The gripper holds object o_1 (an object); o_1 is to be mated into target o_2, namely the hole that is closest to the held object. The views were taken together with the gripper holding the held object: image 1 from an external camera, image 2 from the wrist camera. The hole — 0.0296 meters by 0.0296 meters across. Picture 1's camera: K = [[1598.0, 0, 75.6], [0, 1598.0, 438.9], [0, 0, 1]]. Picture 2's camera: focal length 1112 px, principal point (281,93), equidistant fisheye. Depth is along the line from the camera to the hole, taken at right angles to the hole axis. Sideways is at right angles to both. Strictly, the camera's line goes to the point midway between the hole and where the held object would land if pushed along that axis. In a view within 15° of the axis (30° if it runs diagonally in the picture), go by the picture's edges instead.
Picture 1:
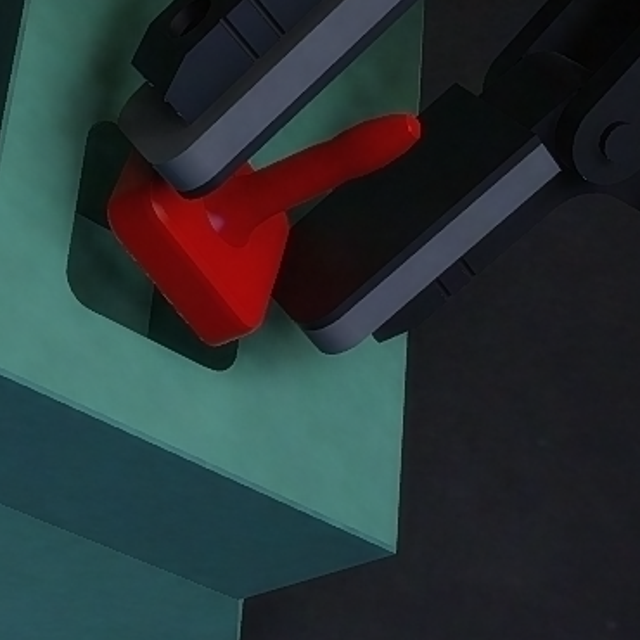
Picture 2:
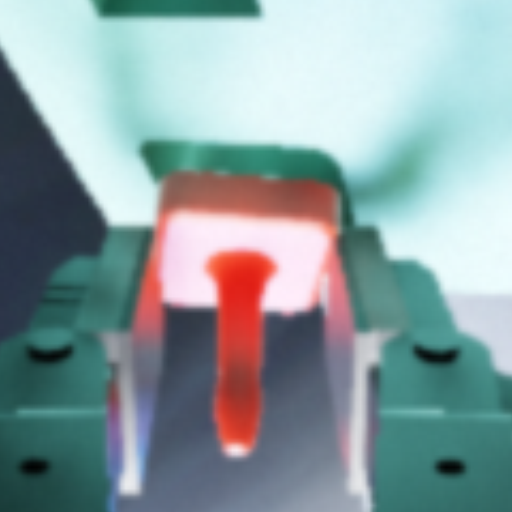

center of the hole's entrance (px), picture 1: (163,245)
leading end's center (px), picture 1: (179,231)
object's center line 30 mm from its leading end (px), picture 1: (370,145)
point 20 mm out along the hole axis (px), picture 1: (262,188)
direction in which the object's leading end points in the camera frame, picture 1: [-0.74, 0.27, 0.61]
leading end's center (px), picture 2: (241,222)
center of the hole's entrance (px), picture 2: (252,197)
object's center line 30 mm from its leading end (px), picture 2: (238,408)
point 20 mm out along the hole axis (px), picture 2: (226,319)
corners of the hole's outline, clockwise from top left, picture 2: (130,138), (335,147), (362,249), (183,237)
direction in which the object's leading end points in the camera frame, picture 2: [0.00, -0.75, 0.66]
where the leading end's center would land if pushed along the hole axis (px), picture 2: (247,196)
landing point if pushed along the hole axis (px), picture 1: (158,243)
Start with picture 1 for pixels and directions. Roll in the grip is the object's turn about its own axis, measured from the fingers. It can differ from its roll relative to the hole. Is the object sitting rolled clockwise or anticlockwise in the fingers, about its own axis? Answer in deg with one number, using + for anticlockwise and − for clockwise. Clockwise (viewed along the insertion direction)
-7
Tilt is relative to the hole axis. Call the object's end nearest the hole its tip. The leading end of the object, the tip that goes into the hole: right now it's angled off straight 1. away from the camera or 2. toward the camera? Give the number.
2
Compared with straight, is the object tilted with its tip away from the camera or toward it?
It's tilted with its tip toward the camera.
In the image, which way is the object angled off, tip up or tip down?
Tip up
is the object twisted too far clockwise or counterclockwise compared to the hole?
clockwise
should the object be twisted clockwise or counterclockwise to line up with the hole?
counterclockwise
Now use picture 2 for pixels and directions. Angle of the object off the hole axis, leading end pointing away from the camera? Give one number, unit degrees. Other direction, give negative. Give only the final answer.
8
